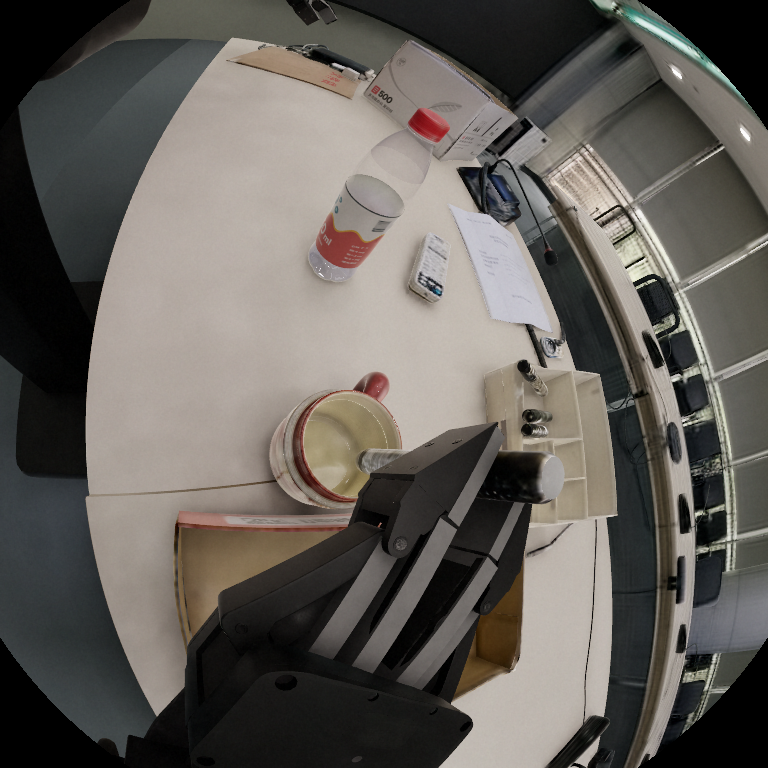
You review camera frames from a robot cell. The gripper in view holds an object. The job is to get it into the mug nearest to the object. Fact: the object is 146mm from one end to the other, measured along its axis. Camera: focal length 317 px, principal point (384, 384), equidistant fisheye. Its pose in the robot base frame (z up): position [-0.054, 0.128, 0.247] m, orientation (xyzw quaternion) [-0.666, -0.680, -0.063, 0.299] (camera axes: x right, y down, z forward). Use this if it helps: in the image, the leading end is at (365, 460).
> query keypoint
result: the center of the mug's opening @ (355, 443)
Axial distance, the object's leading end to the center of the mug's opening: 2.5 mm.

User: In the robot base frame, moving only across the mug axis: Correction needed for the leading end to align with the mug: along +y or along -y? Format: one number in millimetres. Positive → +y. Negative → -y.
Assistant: -5.5
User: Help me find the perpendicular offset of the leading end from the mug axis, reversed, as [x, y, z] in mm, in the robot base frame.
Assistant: [-12.1, -5.5, 0.0]
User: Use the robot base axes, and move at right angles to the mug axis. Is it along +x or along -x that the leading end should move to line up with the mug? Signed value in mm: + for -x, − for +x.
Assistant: +12.1
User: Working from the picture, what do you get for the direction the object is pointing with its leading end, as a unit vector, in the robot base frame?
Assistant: [-0.16, 0.06, -0.99]
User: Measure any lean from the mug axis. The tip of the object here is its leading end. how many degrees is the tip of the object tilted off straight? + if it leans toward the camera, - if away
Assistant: -6°
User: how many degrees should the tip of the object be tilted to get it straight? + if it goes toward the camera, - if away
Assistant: +6°
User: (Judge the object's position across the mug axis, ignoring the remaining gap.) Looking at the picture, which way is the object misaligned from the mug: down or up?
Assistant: Down
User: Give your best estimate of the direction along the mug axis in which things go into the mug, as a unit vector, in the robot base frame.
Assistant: [0.00, 0.00, -1.00]
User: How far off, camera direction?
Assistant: 2.1 mm too far from the camera.
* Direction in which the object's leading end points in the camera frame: [-0.44, 0.17, 0.88]
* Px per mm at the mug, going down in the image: 1.4
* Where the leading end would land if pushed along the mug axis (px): (363, 461)
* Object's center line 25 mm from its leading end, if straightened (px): (382, 456)
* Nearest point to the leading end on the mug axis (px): (356, 443)
